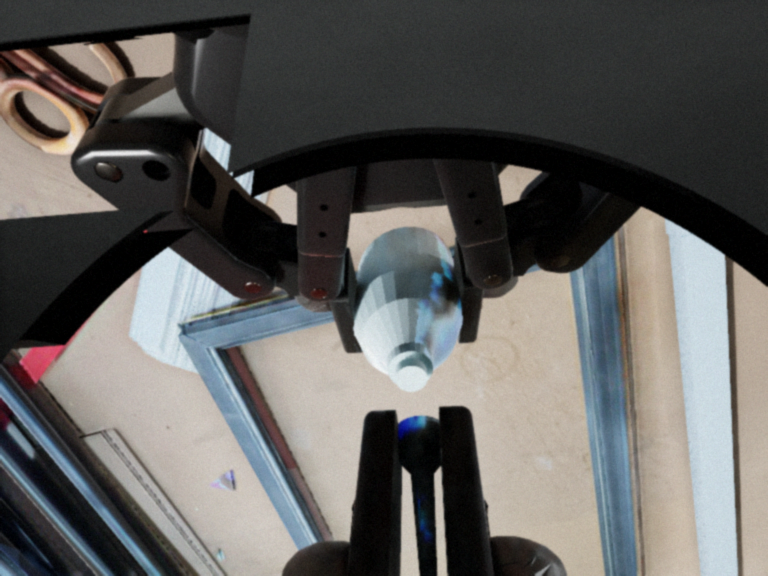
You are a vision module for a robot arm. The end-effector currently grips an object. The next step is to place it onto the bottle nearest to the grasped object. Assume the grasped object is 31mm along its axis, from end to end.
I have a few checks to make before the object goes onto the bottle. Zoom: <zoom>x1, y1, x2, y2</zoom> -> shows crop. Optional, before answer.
<zoom>250, 266, 560, 576</zoom>
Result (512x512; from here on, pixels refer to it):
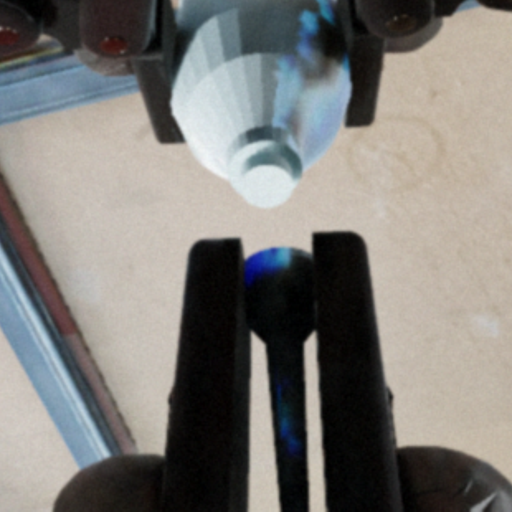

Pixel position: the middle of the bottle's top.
(266, 186)

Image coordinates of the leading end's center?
(280, 279)

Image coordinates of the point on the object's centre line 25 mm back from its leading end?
(293, 463)

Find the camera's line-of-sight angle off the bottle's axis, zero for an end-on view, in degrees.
37°

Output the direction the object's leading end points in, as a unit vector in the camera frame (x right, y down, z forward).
[0.01, -0.56, 0.83]

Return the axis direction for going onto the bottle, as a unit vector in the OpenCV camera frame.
[0.01, -0.44, 0.90]

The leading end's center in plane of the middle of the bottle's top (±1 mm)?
no

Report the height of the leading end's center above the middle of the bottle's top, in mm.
25.7 mm

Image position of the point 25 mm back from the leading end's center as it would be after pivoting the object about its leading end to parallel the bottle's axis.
(294, 445)

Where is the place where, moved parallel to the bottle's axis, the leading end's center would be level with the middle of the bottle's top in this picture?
(271, 168)

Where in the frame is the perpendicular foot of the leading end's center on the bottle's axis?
(274, 300)

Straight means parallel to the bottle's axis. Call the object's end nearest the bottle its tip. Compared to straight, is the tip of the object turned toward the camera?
Yes

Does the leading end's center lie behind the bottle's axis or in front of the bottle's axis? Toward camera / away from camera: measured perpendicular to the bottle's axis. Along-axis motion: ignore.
in front

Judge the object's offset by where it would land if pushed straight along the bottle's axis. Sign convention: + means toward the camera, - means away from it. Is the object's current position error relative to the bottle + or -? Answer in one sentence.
The error is +.

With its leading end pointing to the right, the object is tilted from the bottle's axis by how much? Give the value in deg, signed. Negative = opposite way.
1
